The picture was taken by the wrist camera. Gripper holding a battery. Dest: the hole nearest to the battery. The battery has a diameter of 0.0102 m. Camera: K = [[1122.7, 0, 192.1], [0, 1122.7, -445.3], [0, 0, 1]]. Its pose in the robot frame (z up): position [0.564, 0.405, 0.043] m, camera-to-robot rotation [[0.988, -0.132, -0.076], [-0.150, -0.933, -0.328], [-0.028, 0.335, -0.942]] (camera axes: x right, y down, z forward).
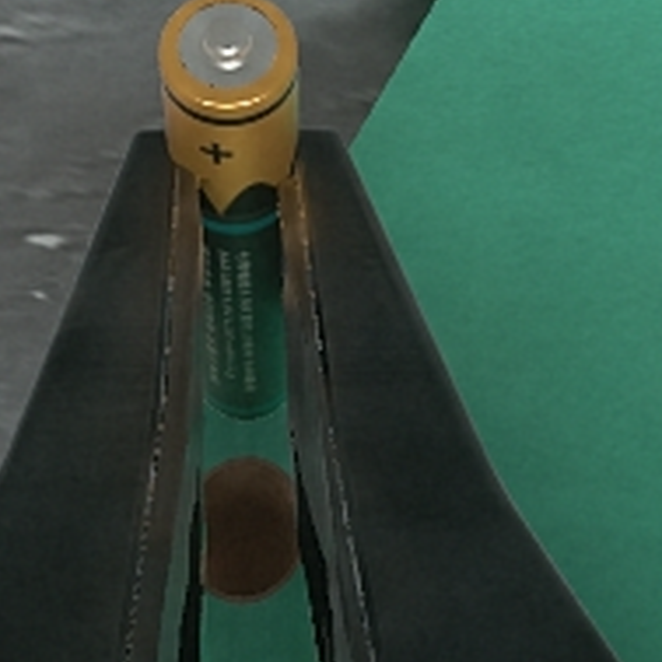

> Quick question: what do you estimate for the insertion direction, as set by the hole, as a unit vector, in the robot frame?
[0.00, -1.00, 0.00]
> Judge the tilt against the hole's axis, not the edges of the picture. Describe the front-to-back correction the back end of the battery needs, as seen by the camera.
Leaning away from the camera
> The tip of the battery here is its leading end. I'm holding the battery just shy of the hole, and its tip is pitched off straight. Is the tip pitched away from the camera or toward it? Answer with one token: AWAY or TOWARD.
AWAY
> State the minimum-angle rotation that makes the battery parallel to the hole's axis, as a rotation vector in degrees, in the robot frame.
[-9, 0, 6]
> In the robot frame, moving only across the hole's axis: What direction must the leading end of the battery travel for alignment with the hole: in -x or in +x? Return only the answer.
-x
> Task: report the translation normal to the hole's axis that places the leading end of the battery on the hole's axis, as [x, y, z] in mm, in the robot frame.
[-2.3, 0.0, 4.1]
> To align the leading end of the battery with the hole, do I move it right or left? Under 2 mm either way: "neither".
left
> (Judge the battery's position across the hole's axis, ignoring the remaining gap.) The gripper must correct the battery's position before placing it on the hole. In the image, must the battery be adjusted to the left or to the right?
To the left
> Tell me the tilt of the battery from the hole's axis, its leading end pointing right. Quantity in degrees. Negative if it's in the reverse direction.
-4
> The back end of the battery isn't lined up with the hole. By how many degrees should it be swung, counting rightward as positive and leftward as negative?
-4°
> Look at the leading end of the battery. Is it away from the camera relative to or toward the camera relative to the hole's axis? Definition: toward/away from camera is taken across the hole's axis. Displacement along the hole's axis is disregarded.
away
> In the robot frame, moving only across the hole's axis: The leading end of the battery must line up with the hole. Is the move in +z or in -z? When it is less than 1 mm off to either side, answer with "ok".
+z
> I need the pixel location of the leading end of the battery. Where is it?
[245, 361]
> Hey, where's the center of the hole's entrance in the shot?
[244, 526]
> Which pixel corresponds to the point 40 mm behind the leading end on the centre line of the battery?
[229, 74]
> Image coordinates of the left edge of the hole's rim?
[187, 543]
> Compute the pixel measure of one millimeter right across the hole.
10.9
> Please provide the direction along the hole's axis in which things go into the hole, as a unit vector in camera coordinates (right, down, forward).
[0.15, 0.93, 0.33]
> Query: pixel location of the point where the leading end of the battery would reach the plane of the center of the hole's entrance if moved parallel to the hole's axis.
[267, 475]
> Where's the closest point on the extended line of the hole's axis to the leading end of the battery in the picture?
[220, 410]
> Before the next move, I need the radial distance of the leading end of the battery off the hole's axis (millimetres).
4.7 mm
